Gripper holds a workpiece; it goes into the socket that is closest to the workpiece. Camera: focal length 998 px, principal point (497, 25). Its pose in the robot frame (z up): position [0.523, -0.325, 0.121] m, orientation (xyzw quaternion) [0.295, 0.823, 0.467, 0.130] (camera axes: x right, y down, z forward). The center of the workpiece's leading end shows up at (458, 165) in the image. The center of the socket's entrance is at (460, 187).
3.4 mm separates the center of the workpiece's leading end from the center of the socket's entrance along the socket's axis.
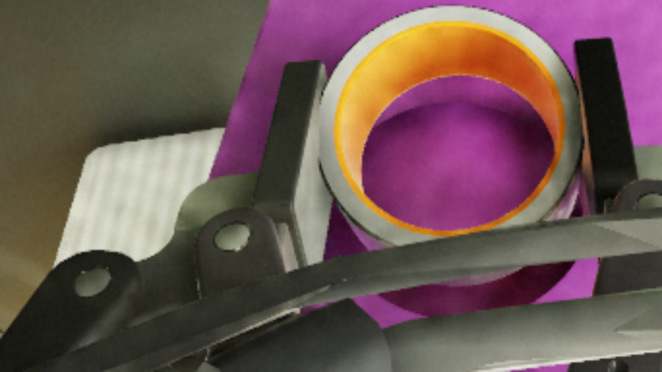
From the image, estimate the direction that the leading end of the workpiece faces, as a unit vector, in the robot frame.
[0.60, 0.79, -0.10]

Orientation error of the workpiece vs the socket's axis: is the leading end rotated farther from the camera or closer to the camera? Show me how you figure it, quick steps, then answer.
If it were straight, the workpiece would be seen about 25° from end-on
It's seen about 18° from end-on
Its back end leans 25 - 18 = 7° closer to the camera, so its leading end points farther from the camera
Answer: Farther

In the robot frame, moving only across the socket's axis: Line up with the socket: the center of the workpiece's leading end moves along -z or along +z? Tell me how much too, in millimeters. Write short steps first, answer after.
Move right ≈ 0.9 mm, along [-0.72, 0.67, 0.18]
Move farther from the camera ≈ -3.1 mm, along [-0.13, 0.12, -0.98]
z: 0.9 × 0.18 + -3.1 × -0.98 = 3.2 mm
Answer: +z, 3.2 mm

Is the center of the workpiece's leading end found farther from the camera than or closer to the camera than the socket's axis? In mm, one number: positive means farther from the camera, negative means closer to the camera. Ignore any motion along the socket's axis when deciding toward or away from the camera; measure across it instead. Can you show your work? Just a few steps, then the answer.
Leading end at (458, 165), socket at (460, 187)
Gap along the axis ≈ 3.4 mm
Pushed straight in, it lands at (457, 172)
Its miss has a component of 14.6 px farther from the camera
Scale that way ≈ 4.77 px/mm
Offset = 14.6 / 4.77 = 3.1 mm
Answer: +3.1

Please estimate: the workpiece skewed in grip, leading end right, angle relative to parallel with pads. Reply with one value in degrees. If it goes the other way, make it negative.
-2

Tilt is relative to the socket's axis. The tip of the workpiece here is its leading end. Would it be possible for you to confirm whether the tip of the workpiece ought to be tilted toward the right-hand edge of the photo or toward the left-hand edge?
It ought to be tilted toward the left-hand edge.
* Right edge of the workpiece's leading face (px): (580, 179)
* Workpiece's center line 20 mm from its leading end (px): (454, 129)
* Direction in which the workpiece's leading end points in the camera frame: [0.00, 0.44, 0.90]
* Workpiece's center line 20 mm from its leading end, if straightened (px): (465, 117)
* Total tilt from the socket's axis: 8°
